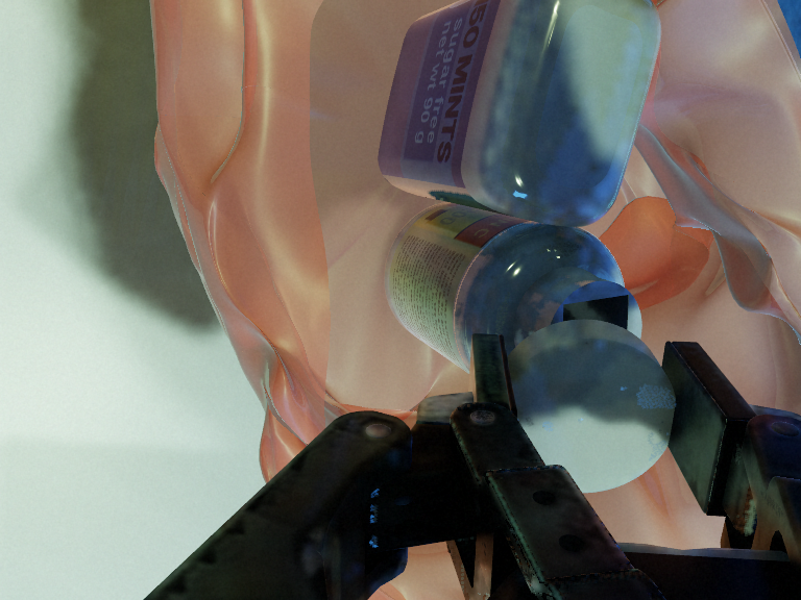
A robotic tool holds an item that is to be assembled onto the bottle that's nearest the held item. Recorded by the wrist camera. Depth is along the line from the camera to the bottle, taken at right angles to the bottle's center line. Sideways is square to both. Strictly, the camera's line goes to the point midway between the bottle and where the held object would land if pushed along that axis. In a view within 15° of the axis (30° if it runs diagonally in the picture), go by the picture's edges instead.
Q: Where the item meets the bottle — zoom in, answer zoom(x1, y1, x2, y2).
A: zoom(320, 140, 710, 530)
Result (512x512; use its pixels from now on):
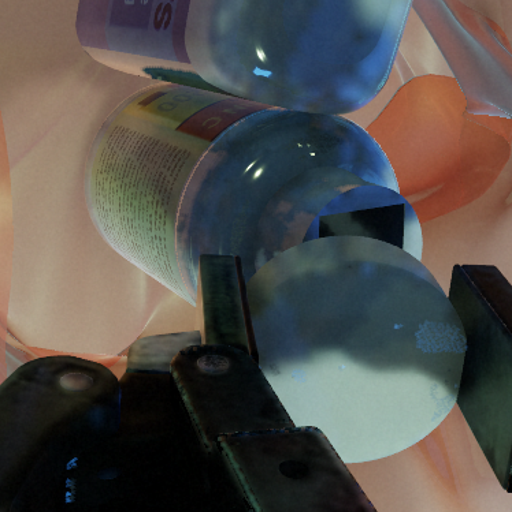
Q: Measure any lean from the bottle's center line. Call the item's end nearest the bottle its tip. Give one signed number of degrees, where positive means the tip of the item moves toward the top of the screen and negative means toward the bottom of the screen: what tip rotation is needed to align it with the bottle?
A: -18.3
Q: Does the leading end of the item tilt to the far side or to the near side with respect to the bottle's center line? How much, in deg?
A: far side, 19.0 deg
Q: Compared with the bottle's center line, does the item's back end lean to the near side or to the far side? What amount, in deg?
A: near side, 19.0 deg
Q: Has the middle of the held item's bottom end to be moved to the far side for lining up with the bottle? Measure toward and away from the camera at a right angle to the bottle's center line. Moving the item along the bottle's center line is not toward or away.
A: yes
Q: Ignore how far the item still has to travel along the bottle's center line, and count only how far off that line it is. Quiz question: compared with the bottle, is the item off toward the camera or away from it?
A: Toward it
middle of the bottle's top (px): [361, 258]
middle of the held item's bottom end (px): [338, 336]
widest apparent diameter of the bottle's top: 151 px
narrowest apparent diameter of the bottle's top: 117 px
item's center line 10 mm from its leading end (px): [348, 364]
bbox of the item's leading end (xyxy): [228, 235, 450, 428]
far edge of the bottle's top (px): [412, 285]
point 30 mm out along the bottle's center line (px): [466, 304]
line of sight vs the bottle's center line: 40.7 deg
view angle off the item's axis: 30.5 deg
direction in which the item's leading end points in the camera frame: [0.06, -0.36, 0.93]
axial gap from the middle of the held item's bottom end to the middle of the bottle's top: 20.8 mm
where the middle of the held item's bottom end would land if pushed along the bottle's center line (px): [276, 300]
